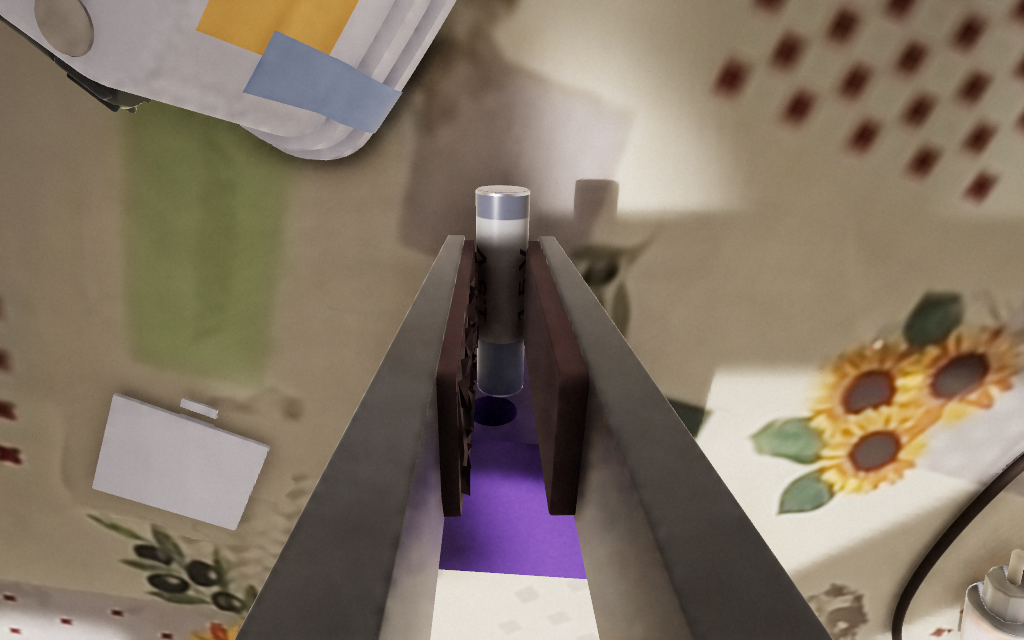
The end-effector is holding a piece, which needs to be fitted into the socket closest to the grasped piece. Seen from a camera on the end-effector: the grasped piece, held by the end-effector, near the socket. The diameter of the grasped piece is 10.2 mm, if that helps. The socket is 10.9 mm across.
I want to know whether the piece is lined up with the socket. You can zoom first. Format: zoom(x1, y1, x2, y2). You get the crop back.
zoom(440, 220, 680, 460)
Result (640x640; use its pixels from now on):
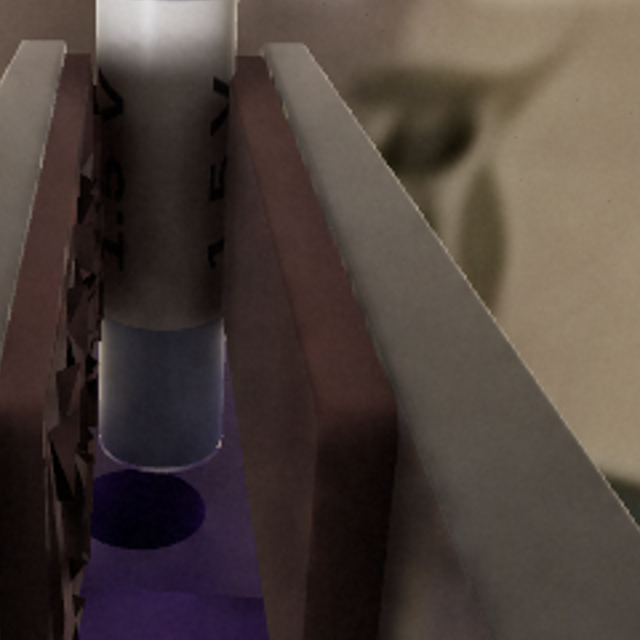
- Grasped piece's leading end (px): (160, 454)
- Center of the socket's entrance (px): (139, 507)
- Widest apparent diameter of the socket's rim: 133 px
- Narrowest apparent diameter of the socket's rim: 80 px
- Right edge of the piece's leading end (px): (221, 455)
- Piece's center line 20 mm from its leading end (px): (163, 234)
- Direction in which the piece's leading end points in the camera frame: [-0.02, 0.92, 0.40]
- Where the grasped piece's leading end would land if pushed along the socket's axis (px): (159, 477)
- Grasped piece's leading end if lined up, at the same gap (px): (140, 483)
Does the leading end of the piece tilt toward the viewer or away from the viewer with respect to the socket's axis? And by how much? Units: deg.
Toward, 2°
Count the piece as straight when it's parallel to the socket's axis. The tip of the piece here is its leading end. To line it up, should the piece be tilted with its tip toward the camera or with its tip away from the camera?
Tilt it 2° with its tip away from the camera.
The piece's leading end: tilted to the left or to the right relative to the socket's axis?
Right
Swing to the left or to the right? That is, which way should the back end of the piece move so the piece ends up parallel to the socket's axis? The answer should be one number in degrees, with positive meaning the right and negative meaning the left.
2
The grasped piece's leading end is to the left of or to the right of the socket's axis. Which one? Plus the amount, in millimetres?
Right, 1.6 mm
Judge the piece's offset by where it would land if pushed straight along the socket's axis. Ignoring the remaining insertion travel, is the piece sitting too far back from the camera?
Yes.
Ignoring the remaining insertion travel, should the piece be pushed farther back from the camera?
No.
